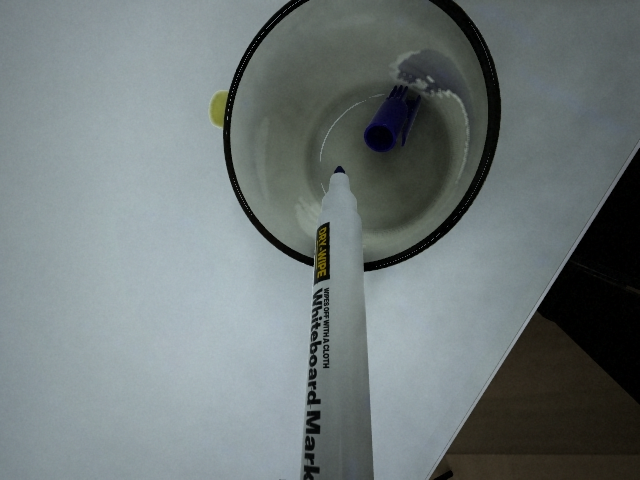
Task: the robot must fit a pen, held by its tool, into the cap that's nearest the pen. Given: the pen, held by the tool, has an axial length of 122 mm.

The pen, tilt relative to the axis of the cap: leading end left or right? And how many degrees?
left, 20 degrees
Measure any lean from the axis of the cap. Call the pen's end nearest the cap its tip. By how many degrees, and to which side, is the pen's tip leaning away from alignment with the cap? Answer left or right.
20 degrees, left
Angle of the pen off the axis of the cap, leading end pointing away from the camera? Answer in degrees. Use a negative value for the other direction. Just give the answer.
8
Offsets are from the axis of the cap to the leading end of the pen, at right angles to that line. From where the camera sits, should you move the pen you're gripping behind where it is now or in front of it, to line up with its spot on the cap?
Behind
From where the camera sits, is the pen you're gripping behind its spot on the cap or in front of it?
In front
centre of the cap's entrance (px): (379, 138)
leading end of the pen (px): (339, 167)
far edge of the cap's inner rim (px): (373, 148)
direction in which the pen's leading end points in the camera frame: [0.05, -0.81, 0.59]
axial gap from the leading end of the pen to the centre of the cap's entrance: 35 mm
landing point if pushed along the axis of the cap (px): (367, 120)
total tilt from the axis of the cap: 21 degrees
